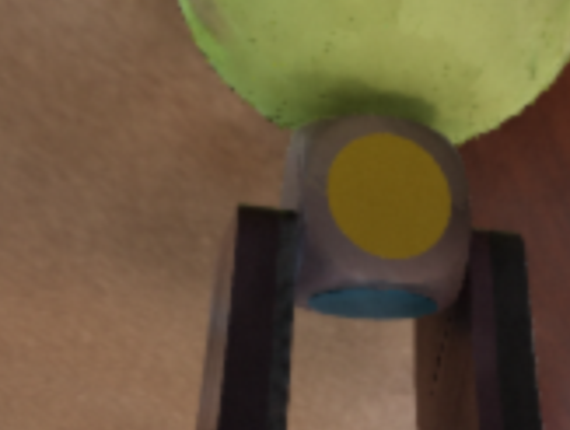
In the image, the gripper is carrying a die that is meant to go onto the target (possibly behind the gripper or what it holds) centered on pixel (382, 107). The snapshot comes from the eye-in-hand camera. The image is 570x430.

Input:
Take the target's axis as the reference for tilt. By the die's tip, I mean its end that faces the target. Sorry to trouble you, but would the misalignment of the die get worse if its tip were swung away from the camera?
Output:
No

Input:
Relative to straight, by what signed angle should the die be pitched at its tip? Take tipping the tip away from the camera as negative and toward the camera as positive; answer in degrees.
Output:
-15°

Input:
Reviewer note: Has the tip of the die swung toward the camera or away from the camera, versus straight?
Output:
The tip has swung 15° toward the camera.

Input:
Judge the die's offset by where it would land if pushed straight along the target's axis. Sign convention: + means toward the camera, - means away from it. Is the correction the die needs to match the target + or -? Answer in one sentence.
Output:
The correction is +.

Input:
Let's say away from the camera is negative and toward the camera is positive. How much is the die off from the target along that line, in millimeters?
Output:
-2.7 mm

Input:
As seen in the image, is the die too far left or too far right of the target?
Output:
Too far left

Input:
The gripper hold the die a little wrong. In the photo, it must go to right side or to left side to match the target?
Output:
Right side
